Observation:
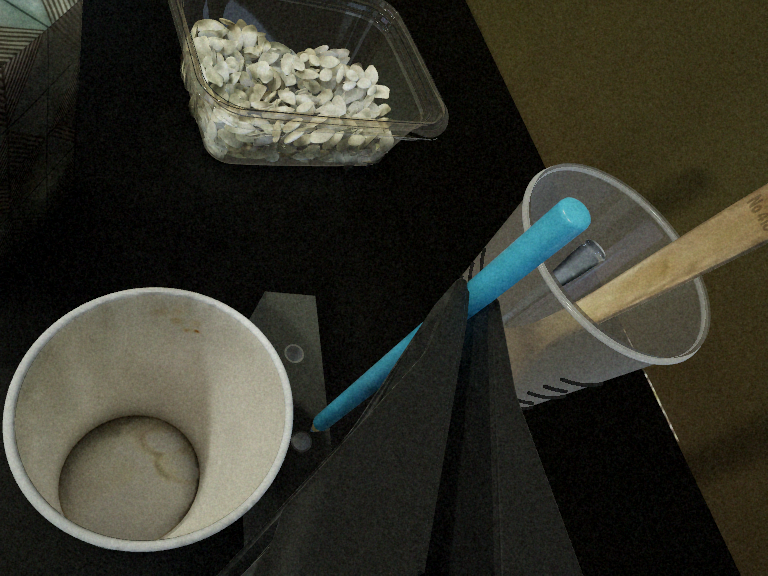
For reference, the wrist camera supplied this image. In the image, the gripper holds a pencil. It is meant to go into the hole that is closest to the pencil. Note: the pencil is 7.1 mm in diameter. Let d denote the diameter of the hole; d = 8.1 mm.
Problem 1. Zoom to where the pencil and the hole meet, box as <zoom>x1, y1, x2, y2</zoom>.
<zoom>260, 390, 360, 490</zoom>
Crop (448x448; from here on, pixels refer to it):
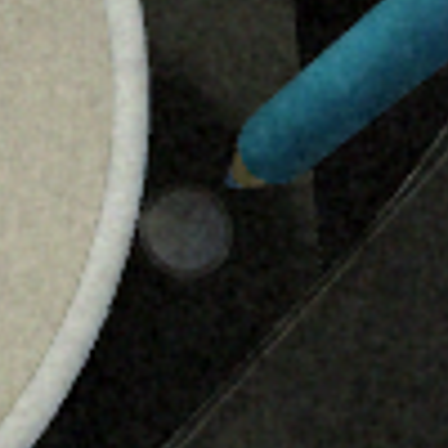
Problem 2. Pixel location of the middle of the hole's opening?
(185, 229)
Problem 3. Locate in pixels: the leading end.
(231, 182)
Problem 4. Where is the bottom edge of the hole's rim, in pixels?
(182, 269)
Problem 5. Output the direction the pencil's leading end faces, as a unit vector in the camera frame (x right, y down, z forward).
[-0.38, 0.43, 0.82]
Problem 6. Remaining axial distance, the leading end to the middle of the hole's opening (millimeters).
16 mm
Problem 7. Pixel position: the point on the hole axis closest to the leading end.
(238, 182)
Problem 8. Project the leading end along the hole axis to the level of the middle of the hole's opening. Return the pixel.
(178, 229)
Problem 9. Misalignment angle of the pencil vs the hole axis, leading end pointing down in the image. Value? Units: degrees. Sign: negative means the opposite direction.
-4
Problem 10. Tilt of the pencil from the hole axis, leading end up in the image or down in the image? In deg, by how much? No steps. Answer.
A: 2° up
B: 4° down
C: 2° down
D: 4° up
D
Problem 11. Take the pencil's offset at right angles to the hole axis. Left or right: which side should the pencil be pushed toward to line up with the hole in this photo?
right
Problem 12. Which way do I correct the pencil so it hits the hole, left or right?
right
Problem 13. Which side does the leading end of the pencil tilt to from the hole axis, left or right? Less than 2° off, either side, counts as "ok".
Right
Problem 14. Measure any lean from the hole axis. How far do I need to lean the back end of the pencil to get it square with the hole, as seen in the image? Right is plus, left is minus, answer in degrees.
3°
